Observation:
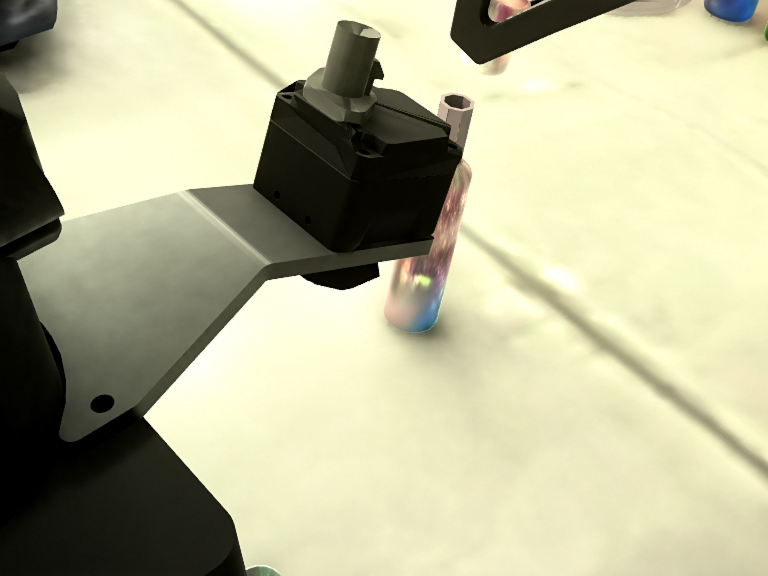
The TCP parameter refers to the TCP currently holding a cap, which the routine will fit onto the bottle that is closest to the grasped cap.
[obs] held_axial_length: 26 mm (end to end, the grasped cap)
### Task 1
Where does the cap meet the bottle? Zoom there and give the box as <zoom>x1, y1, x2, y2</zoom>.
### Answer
<zoom>380, 0, 580, 200</zoom>
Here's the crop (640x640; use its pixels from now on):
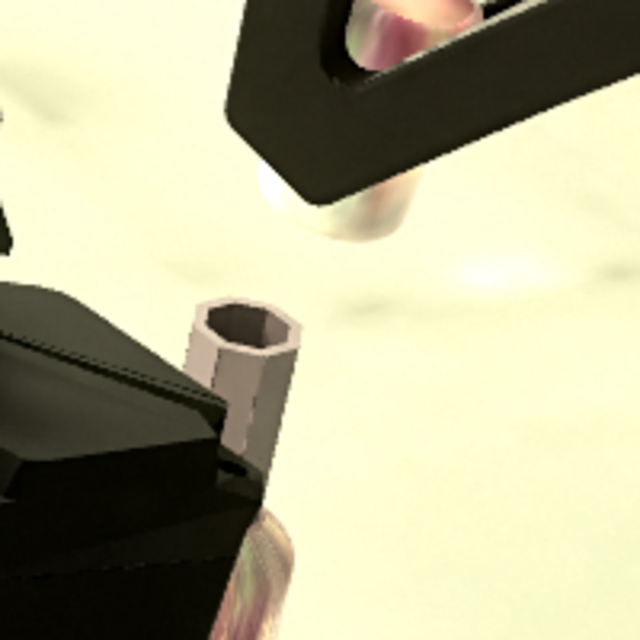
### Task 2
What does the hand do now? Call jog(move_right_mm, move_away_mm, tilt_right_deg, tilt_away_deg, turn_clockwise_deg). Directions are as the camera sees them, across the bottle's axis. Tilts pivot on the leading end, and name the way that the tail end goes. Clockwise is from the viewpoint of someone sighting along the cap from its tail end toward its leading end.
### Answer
jog(-5.5, -1.4, -7, 2, 0)
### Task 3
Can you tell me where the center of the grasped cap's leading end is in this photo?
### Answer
[328, 202]
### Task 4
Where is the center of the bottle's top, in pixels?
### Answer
[248, 325]
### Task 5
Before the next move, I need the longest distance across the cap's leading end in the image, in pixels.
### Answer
157 px
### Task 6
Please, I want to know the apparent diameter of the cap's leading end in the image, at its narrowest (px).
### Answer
76 px
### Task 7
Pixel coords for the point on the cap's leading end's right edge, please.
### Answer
[402, 227]
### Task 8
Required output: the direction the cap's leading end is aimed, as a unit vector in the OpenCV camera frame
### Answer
[-0.27, 0.71, 0.65]
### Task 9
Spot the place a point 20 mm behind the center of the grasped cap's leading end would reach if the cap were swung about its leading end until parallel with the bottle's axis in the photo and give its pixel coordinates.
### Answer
[368, 30]
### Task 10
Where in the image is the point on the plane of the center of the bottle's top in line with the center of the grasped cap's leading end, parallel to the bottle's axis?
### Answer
[298, 330]
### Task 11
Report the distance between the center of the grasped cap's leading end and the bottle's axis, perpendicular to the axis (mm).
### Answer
6 mm
